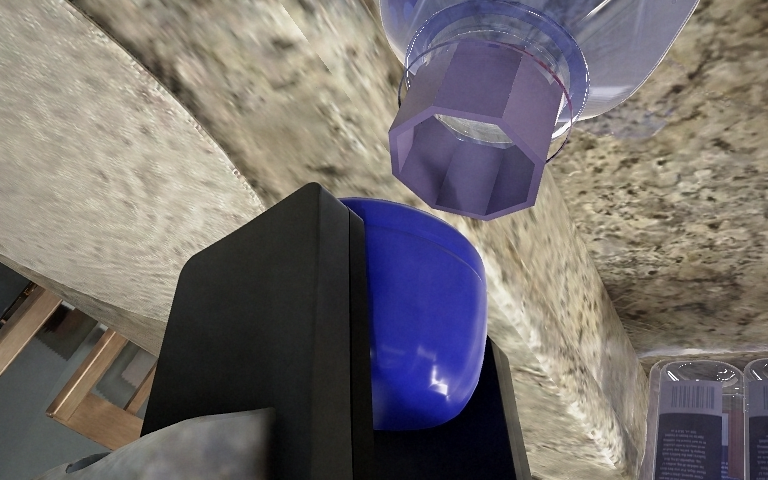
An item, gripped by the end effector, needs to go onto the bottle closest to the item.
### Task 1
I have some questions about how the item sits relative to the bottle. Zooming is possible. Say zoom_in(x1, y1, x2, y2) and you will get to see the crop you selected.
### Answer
zoom_in(150, 0, 610, 460)
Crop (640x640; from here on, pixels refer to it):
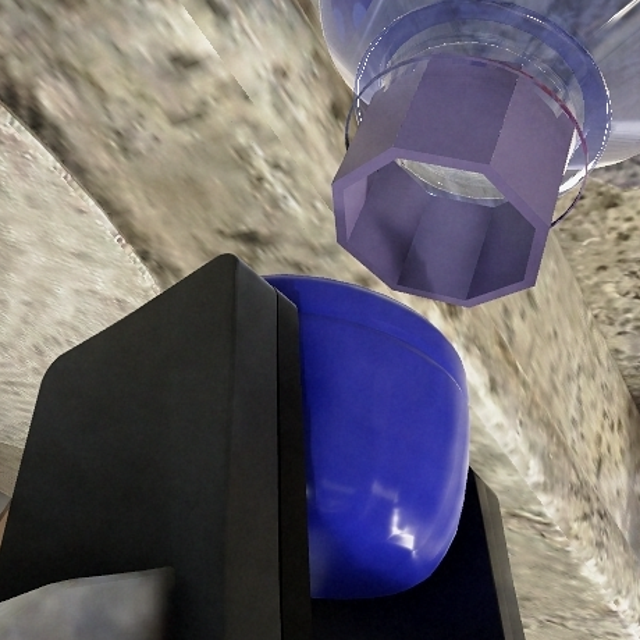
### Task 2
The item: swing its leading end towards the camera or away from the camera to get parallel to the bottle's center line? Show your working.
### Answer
Leading end at [313, 362]
10 mm back along its center line: [298, 451]
If it were straight, that would be at [277, 447]
The difference has a component of 1.7 px towards the camera
At about 3.83 px/mm, that's 1.7 / 3.83 = 0.4 mm
Its rear end leans asin(0.4 / 10) = 2° that way, so its leading end points away from the camera
Final answer: towards
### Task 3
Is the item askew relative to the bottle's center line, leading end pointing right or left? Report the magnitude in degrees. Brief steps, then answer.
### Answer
Leading end at [313, 362]
10 mm back along its center line: [298, 451]
If it were straight, that would be at [277, 447]
The difference has a component of 20.5 px right
At about 10.45 px/mm, that's 20.5 / 10.45 = 2.0 mm
Its rear end leans asin(2.0 / 10) = 12° that way, so its leading end points left
Final answer: 12 degrees left
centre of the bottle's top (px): [434, 235]
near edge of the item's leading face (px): [338, 273]
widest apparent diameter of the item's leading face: 305 px
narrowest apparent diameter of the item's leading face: 158 px
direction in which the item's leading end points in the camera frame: [0.14, -0.83, 0.54]
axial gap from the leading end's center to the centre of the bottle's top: 21.2 mm
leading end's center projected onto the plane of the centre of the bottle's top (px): [375, 214]
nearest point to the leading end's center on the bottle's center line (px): [380, 387]
